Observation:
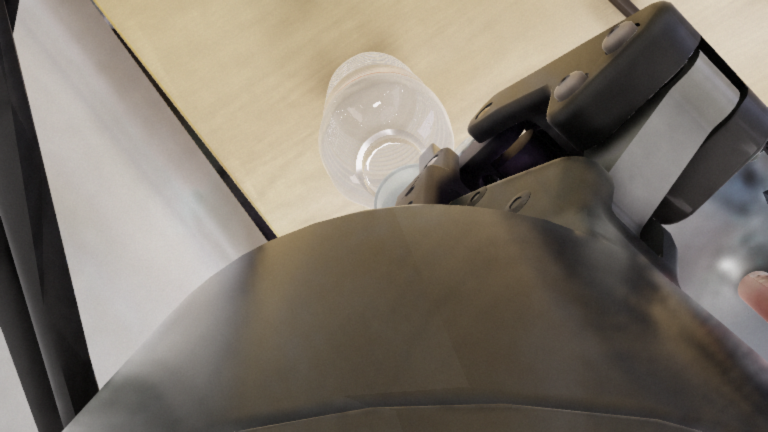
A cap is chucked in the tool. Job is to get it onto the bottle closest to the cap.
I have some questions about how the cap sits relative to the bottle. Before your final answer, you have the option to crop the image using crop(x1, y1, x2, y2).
crop(330, 120, 490, 280)
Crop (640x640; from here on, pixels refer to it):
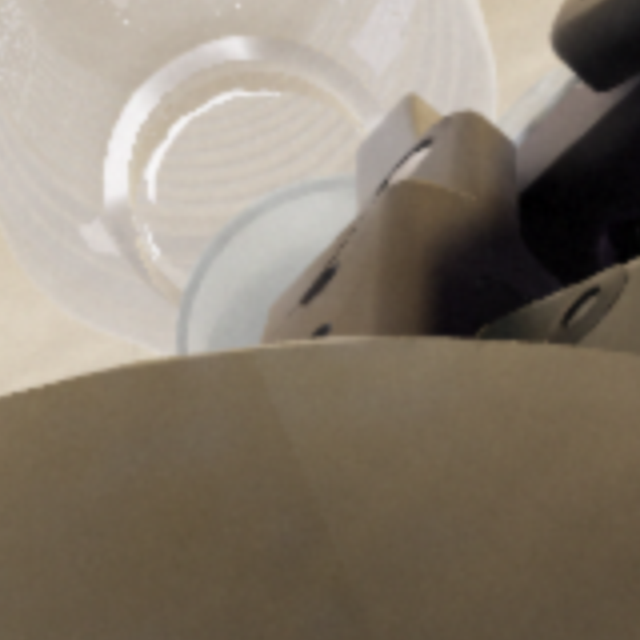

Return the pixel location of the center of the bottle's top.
(256, 193)

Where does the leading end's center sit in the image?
(341, 329)

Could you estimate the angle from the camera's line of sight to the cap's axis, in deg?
25

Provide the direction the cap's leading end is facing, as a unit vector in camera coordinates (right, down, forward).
[-0.09, -0.42, 0.90]

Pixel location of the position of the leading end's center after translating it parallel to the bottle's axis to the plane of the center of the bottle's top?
(299, 211)

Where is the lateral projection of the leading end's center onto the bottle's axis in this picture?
(291, 309)

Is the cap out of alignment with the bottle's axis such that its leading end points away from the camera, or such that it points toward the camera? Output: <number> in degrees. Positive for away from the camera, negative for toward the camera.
-3

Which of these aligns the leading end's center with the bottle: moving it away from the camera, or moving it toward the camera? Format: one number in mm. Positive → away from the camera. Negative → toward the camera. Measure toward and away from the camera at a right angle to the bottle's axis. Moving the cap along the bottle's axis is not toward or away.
-3.3

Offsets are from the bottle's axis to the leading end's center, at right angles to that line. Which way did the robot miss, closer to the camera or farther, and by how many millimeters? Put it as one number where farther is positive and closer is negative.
+3.3 mm
